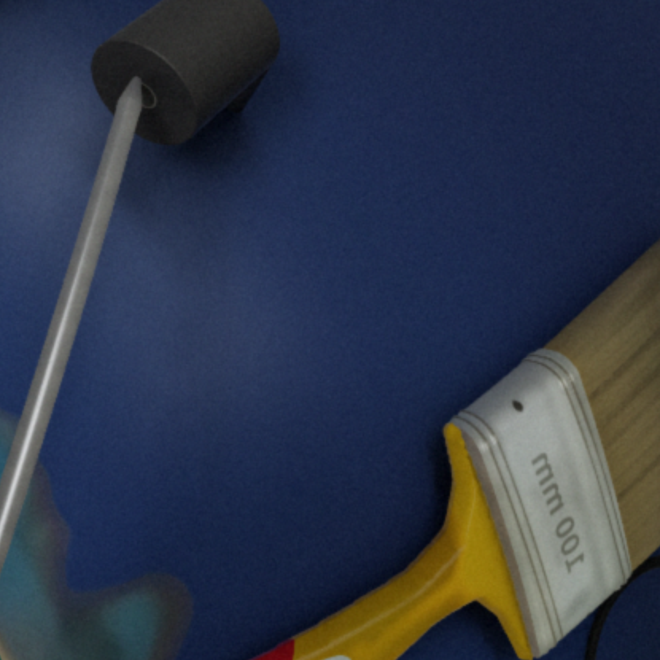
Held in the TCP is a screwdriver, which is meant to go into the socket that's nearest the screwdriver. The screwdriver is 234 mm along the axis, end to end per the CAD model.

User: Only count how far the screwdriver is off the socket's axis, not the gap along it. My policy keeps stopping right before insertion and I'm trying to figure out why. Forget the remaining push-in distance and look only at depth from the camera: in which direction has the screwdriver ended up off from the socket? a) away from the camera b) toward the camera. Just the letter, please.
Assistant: b

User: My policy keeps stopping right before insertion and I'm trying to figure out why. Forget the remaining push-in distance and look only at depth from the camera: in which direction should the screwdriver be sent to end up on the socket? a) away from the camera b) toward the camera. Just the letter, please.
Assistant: a

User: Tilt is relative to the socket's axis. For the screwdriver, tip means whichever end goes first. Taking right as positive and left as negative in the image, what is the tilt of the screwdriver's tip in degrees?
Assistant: -22°

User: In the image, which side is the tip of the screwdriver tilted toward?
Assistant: Left

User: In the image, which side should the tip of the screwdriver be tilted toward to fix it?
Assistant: Right

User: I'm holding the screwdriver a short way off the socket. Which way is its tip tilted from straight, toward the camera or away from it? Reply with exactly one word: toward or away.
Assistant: away

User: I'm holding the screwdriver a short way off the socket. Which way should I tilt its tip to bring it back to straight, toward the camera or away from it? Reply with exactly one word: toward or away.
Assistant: toward
